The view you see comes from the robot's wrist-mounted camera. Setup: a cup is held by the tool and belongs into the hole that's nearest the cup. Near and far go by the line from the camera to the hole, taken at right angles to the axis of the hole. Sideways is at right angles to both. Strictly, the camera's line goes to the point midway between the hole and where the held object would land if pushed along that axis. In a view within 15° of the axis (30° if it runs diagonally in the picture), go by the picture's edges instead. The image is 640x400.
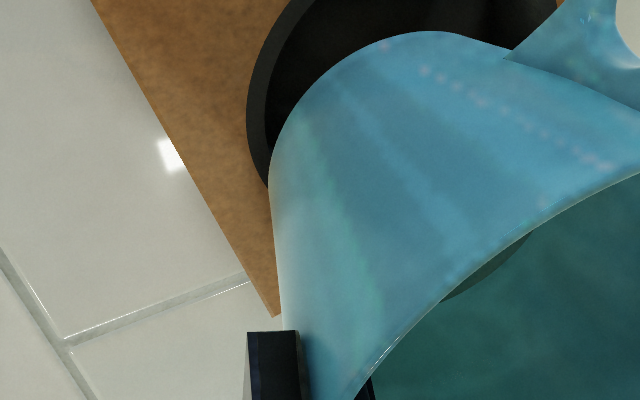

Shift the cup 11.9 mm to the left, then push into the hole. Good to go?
No. That move goes the wrong way. Move the cup 11.9 mm to the right. Then push it straight in.
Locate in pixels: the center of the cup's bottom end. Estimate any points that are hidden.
[393, 154]
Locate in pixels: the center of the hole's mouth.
[411, 95]
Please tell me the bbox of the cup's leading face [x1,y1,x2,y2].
[267, 28, 509, 256]
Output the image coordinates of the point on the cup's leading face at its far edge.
[452, 216]
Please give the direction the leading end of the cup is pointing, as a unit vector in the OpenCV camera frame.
[-0.35, -0.58, 0.74]
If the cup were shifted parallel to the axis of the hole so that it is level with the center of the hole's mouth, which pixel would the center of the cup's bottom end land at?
[374, 130]
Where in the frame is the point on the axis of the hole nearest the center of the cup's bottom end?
[432, 118]
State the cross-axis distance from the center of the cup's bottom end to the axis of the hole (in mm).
11.9 mm
